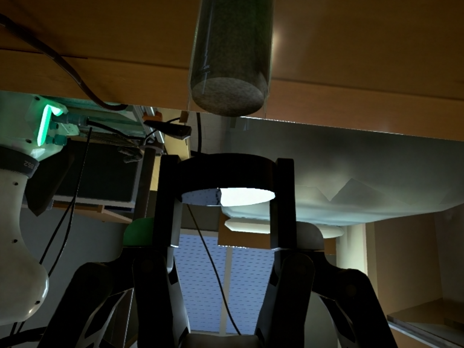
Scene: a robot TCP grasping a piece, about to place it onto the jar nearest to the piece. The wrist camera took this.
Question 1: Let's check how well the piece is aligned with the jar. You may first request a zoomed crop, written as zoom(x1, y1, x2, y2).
zoom(110, 50, 340, 280)
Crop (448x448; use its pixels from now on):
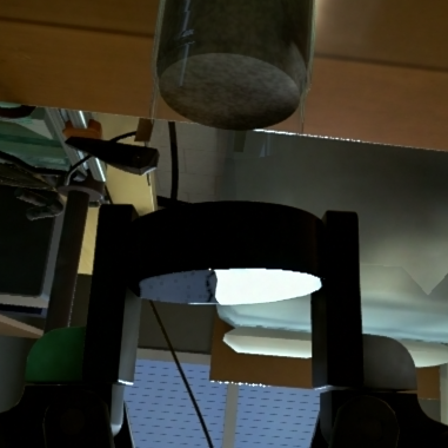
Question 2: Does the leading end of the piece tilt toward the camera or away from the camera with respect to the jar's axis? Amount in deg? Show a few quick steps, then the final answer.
If it were straight, the piece would be seen about 73° from end-on
It's seen about 74° from end-on
Its rear end leans 74 - 73 = 1° away from the camera, so its leading end points toward the camera
=> 1 deg toward
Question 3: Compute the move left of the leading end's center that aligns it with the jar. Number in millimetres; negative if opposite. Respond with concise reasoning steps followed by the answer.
Leading end at (225, 232), jar at (229, 96)
Gap along the axis ≈ 38.7 mm
Pushed straight on, it lands at (240, 83)
Its miss has a component of 9.3 px right
Scale that way ≈ 3.95 px/mm
Offset = 9.3 / 3.95 = 2.4 mm
=> 2.4
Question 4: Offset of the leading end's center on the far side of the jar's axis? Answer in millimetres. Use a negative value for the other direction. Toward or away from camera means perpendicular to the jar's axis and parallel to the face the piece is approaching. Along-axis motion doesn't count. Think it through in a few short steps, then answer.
Leading end at (225, 232), jar at (229, 96)
Gap along the axis ≈ 38.7 mm
Pushed straight on, it lands at (240, 83)
Its miss has a component of 14.4 px toward the camera
Scale that way ≈ 2.15 px/mm
Offset = 14.4 / 2.15 = 6.7 mm
=> -6.7
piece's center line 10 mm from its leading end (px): (226, 276)
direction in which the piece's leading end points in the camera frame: [-0.03, -0.96, 0.26]
